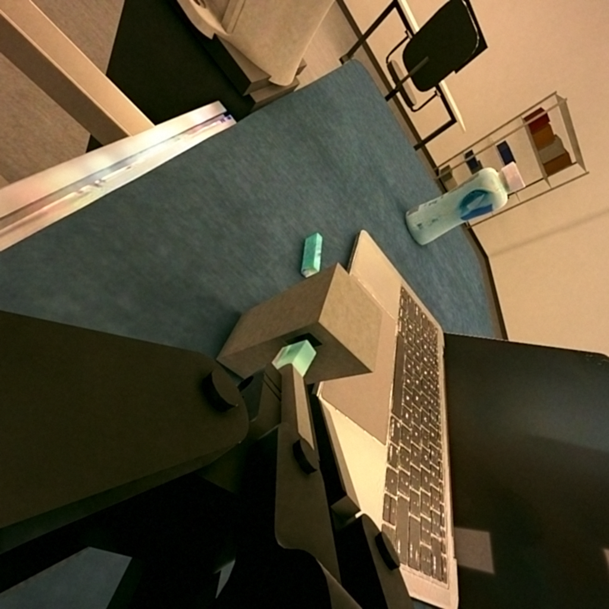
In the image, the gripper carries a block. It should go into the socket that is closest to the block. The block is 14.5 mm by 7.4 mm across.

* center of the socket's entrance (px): (303, 342)
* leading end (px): (299, 350)
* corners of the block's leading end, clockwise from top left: (282, 347), (307, 339), (316, 352), (291, 359)
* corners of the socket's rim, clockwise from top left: (284, 341), (309, 332), (323, 344), (297, 352)
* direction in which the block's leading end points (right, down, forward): [0.39, -0.50, 0.77]
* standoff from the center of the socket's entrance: 5.3 mm
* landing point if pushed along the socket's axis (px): (302, 340)
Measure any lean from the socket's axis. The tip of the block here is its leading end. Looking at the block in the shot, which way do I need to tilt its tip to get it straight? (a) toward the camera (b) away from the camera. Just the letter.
a
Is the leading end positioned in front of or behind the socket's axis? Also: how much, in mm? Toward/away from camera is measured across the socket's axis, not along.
in front, 1.9 mm
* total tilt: 16°
